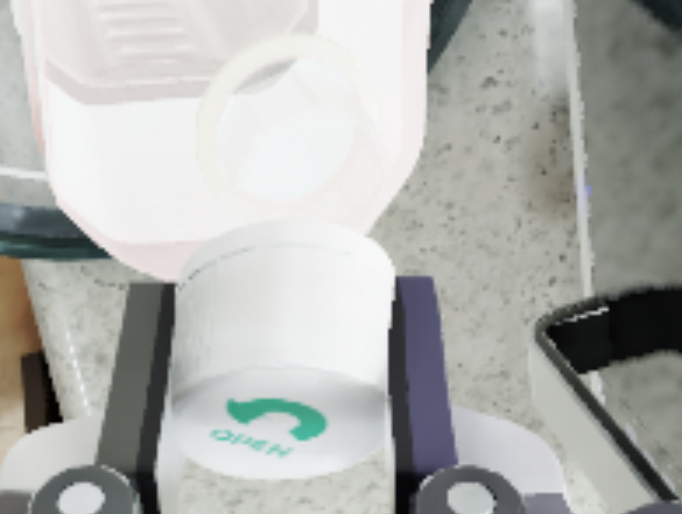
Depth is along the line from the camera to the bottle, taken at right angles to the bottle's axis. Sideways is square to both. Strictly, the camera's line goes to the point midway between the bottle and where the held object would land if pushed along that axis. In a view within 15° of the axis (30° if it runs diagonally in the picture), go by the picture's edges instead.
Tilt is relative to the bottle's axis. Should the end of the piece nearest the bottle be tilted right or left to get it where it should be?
left
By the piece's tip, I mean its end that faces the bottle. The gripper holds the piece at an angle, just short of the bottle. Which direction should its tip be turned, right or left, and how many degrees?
Left, 22 degrees
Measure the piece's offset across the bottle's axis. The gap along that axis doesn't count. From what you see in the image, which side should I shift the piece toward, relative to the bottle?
The right
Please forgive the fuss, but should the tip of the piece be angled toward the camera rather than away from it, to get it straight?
No
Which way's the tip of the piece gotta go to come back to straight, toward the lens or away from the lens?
Away
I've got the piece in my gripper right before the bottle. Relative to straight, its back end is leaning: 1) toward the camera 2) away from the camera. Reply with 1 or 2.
2
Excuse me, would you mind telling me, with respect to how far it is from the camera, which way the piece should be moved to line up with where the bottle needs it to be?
Nearer the camera
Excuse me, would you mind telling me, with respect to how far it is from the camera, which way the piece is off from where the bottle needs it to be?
Too far from the camera
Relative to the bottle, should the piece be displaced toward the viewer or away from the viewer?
Toward the viewer
